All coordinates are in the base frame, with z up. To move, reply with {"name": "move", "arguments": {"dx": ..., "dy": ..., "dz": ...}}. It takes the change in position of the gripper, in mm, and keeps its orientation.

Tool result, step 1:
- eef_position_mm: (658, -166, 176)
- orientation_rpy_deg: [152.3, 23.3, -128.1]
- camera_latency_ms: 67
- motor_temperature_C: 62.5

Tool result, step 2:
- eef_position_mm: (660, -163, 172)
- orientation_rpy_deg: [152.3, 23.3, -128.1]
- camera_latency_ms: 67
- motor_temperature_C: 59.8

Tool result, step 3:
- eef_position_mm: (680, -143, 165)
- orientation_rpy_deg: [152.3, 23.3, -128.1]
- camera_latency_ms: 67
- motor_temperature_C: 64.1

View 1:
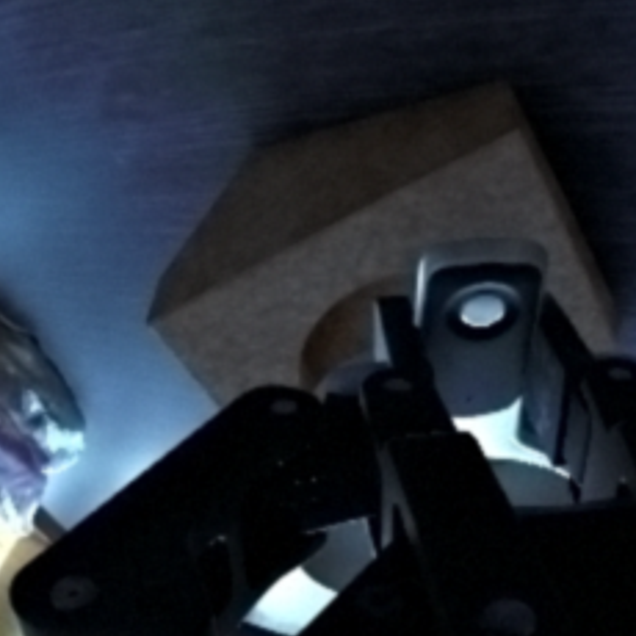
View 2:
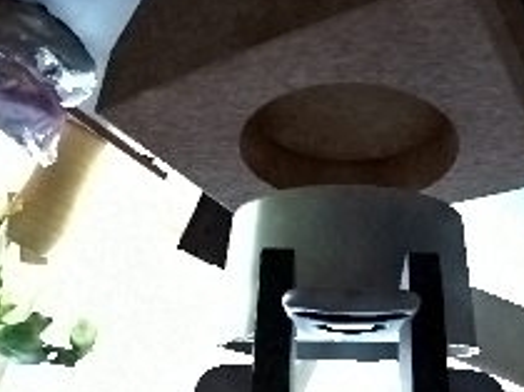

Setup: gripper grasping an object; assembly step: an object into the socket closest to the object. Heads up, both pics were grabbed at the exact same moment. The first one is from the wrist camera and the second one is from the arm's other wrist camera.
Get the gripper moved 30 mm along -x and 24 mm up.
{"name": "move", "arguments": {"dx": -30, "dy": 0, "dz": 24}}

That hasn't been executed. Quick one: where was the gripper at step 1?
(658, -166, 176)
